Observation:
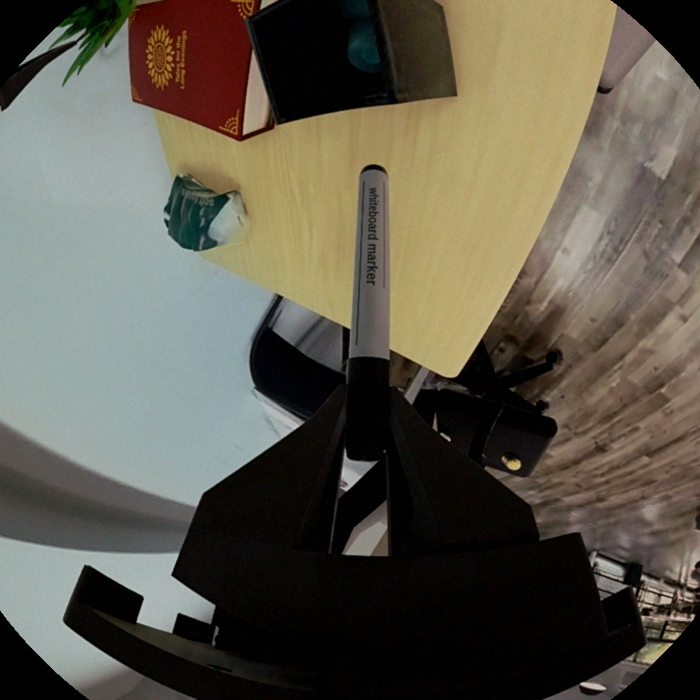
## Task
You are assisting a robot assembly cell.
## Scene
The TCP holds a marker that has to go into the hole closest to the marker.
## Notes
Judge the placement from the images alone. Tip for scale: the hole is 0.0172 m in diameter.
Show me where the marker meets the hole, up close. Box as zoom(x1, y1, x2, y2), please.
zoom(220, 0, 570, 350)
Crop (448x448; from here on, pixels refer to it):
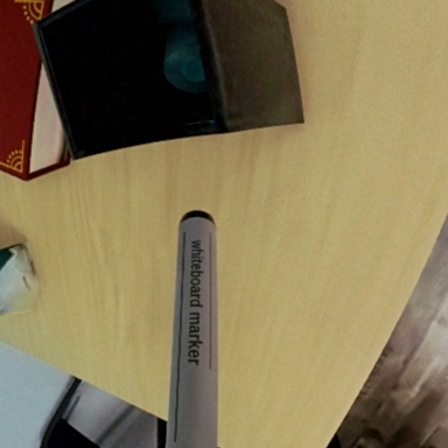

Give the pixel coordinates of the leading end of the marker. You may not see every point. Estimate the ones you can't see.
(197, 220)

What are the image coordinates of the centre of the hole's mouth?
(196, 71)

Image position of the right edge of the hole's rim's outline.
(211, 71)

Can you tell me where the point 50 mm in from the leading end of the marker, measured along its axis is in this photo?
(195, 314)

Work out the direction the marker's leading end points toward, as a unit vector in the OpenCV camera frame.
[0.05, -0.97, 0.23]

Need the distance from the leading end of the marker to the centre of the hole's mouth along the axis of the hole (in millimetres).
122 mm

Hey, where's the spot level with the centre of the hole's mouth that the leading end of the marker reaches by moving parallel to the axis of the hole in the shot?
(196, 66)

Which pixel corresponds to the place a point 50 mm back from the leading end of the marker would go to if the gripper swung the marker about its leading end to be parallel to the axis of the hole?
(196, 328)

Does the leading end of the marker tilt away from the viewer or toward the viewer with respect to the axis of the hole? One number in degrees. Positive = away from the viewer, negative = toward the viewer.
14

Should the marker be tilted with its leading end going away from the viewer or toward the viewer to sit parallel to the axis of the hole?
Toward

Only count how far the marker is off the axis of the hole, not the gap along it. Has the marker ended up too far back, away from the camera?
No
